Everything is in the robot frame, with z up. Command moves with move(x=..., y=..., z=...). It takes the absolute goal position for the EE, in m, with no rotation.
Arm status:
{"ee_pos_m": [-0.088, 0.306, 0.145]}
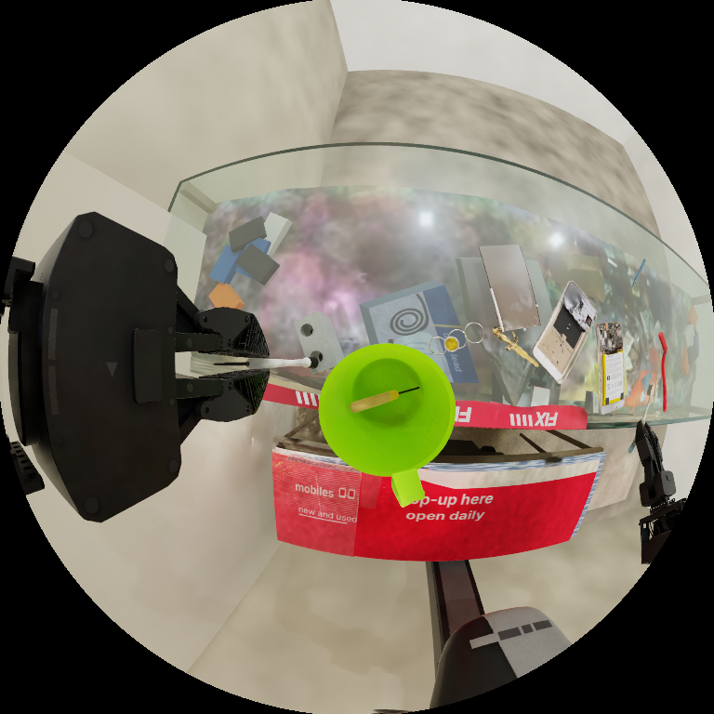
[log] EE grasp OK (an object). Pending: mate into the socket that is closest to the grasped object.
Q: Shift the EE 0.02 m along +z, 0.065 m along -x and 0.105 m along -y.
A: move(x=-0.153, y=0.201, z=0.165)
